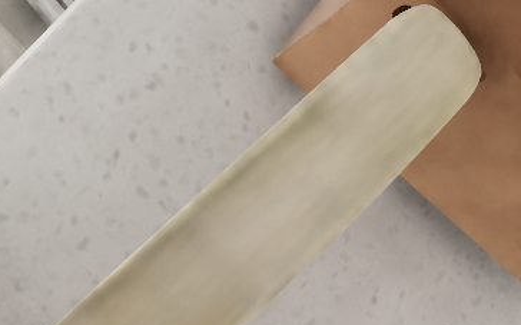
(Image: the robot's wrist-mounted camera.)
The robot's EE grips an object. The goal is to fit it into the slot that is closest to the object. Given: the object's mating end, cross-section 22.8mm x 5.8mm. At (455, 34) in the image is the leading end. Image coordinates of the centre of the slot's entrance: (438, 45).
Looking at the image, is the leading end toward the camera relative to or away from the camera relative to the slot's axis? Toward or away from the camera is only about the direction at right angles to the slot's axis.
Toward
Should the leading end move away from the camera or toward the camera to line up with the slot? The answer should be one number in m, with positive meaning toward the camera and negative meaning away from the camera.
-0.0165
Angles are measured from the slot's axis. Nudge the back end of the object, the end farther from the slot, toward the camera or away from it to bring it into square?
Away from it
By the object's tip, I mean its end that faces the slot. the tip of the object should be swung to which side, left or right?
left
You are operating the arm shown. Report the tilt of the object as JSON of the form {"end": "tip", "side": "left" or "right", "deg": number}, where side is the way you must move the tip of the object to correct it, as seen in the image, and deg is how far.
{"end": "tip", "side": "left", "deg": 7}
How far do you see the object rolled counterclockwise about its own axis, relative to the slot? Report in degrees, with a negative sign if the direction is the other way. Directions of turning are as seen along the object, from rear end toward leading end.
0
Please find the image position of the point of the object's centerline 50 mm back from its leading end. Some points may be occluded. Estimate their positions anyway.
(295, 188)
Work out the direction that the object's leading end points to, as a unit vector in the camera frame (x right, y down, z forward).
[0.72, -0.66, 0.23]
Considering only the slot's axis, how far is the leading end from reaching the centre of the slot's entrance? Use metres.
0.0063 m
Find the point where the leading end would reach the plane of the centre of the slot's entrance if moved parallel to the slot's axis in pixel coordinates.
(473, 11)
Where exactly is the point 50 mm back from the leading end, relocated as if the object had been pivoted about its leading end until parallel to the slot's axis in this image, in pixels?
(311, 221)
